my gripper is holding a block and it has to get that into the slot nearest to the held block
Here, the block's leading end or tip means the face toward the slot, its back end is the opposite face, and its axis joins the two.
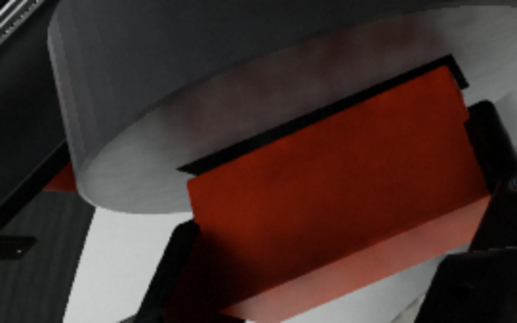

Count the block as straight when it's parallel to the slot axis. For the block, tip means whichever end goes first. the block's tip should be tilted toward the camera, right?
yes
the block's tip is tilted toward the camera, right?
no
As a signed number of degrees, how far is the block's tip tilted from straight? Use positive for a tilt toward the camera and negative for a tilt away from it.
-9°
